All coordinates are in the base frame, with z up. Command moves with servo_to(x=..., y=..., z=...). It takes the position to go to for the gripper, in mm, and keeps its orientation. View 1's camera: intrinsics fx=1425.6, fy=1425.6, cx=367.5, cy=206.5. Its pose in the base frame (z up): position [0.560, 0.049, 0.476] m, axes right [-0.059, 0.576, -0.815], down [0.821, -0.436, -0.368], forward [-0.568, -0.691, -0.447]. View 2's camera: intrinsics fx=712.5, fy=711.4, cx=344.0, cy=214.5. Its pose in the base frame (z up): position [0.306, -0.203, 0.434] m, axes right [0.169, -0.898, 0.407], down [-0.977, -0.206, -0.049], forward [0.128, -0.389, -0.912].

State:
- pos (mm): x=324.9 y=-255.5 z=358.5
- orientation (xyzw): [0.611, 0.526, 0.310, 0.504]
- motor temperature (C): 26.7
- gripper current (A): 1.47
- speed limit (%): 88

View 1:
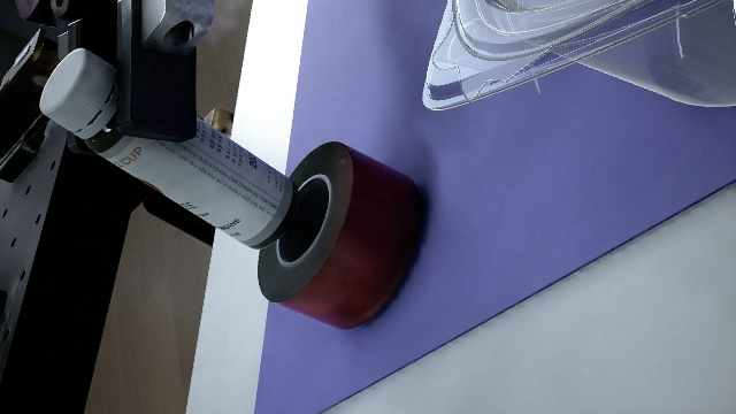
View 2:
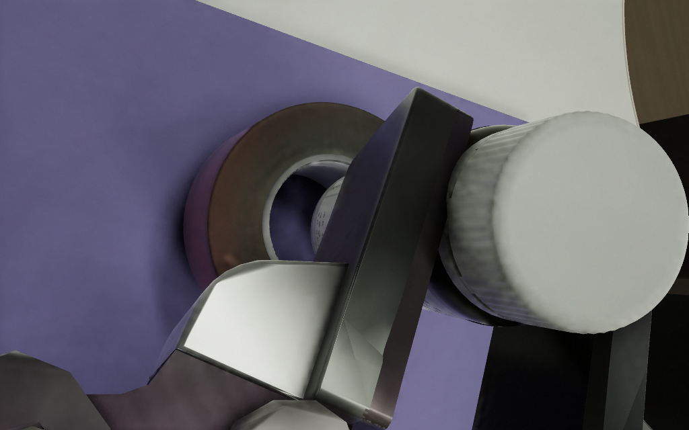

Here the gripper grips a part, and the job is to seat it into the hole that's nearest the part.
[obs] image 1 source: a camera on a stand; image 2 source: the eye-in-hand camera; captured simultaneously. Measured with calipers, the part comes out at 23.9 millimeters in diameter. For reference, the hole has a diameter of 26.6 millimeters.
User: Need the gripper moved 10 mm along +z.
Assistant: servo_to(x=324.9, y=-255.5, z=368.5)
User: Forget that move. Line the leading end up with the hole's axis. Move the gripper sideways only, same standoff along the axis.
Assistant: servo_to(x=325.4, y=-250.8, z=358.5)
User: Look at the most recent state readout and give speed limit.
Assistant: 88%
